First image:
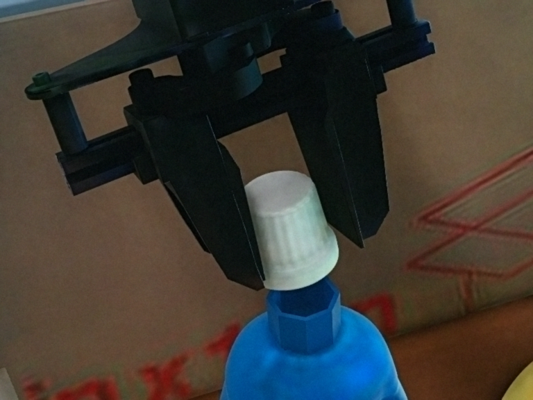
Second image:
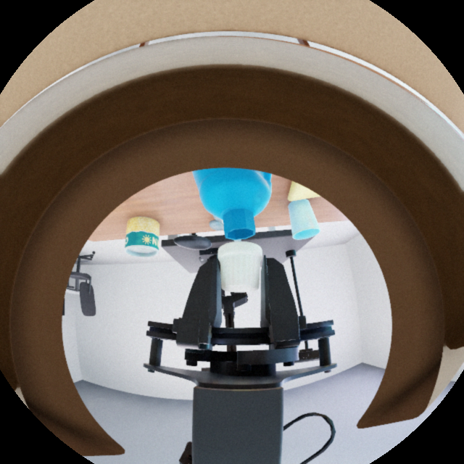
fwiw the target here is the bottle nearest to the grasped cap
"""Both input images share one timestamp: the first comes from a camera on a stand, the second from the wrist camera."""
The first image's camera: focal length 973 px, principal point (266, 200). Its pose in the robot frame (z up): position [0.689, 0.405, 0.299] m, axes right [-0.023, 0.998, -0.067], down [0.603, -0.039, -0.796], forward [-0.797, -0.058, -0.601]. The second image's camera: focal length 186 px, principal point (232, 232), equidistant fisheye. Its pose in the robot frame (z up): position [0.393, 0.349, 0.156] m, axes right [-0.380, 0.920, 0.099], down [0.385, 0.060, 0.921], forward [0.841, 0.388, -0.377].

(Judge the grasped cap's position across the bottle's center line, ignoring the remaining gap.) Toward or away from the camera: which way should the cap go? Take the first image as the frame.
Toward the camera

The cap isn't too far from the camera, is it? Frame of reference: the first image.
Yes, it is.

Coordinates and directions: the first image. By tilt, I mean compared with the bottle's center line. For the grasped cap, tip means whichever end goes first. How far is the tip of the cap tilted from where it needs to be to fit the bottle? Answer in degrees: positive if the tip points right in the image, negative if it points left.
+8°

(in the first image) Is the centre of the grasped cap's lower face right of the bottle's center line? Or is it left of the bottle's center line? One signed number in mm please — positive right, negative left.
-2.3

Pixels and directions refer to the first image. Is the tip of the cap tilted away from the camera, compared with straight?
No

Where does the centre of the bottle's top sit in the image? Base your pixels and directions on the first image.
(303, 295)

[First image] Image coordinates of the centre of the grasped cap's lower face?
(292, 261)

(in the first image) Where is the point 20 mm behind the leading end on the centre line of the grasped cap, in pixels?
(278, 202)

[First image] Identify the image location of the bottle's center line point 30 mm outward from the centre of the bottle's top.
(298, 210)

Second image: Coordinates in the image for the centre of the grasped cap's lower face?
(240, 249)

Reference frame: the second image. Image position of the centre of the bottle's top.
(240, 234)

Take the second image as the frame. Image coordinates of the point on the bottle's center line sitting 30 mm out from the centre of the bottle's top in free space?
(246, 282)

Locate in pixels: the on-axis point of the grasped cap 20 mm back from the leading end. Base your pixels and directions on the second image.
(240, 283)

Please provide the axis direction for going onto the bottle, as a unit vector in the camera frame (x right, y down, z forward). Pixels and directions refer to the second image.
[-0.10, -0.92, 0.38]

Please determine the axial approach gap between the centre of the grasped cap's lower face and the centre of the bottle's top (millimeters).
10.9 mm

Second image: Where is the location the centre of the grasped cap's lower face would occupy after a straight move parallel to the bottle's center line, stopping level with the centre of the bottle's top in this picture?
(238, 232)

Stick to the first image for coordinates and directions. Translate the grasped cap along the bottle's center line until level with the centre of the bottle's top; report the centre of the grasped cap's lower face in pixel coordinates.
(294, 290)
